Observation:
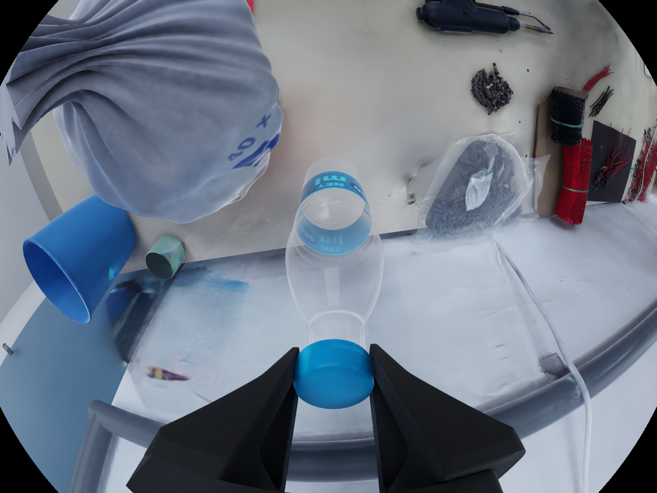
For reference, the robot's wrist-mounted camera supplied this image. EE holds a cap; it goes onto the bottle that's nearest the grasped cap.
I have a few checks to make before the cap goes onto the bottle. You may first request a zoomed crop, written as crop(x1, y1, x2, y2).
crop(270, 310, 390, 430)
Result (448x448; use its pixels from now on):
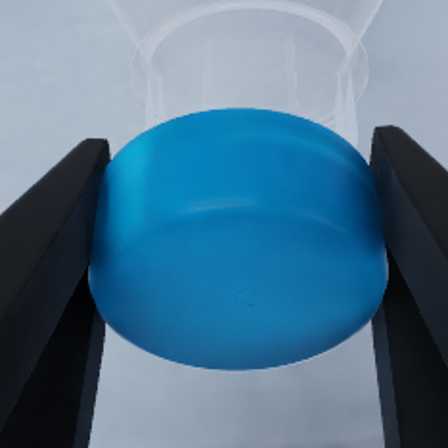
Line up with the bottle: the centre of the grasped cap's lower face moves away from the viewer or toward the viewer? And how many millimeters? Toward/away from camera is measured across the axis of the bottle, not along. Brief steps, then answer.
Leading end at (237, 205), bottle at (251, 162)
Gap along the axis ≈ 6.4 mm
Pushed straight on, it lands at (236, 160)
Its miss has a component of 2.5 px toward the viewer
Scale that way ≈ 4.12 px/mm
Offset = 2.5 / 4.12 = 0.6 mm
Answer: 0.6 mm away
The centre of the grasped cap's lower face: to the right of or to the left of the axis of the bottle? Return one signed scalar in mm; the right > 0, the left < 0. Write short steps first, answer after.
Leading end at (237, 205), bottle at (251, 162)
Gap along the axis ≈ 6.4 mm
Pushed straight on, it lands at (236, 160)
Its miss has a component of 14.8 px to the left
Scale that way ≈ 8.25 px/mm
Offset = 14.8 / 8.25 = 1.8 mm
Answer: -1.8
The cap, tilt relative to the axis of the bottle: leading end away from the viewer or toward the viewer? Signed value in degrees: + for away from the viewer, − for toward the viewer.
14
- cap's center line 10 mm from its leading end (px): (238, 271)
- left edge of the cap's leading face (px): (98, 205)
